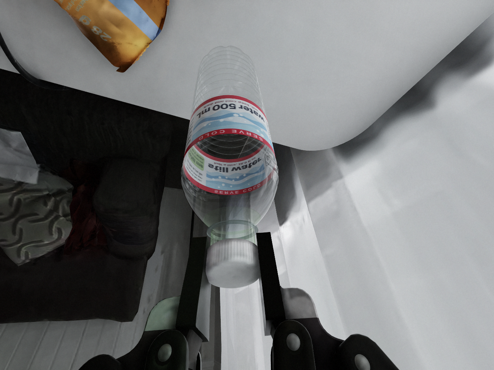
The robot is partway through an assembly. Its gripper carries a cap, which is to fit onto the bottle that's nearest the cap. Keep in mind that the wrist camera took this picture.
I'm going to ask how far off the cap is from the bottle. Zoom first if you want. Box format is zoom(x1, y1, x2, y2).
zoom(180, 200, 280, 300)
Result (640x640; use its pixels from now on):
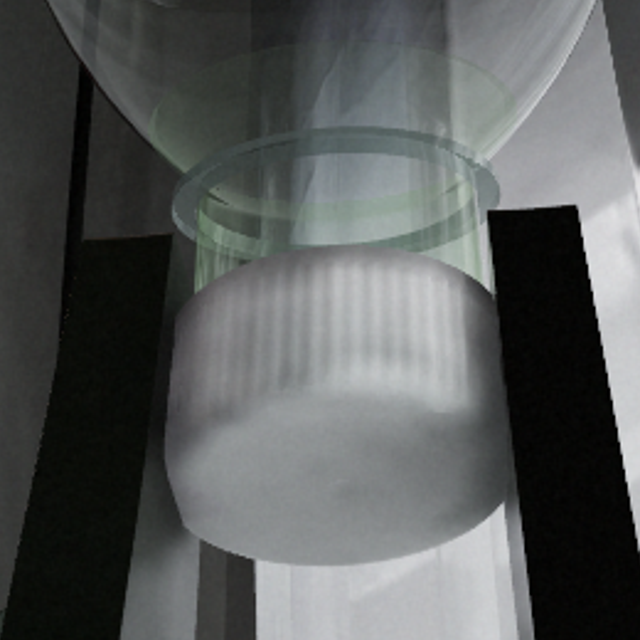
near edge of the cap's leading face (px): [337, 245]
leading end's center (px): [340, 350]
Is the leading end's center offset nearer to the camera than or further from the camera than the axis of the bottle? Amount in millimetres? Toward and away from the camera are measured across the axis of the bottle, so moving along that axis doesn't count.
0.2 mm nearer
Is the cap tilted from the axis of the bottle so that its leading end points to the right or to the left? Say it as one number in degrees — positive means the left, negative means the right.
-1.1
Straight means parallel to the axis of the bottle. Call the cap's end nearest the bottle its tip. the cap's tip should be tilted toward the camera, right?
yes
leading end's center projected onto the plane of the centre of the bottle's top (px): [335, 212]
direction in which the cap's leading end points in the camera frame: [-0.07, -0.62, 0.78]
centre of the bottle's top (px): [338, 212]
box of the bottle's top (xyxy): [170, 142, 500, 269]
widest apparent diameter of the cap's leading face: 342 px
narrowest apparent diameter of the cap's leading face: 192 px
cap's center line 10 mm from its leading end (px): [341, 473]
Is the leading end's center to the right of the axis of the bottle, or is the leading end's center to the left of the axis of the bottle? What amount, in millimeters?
0.2 mm left
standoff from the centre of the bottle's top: 11.5 mm
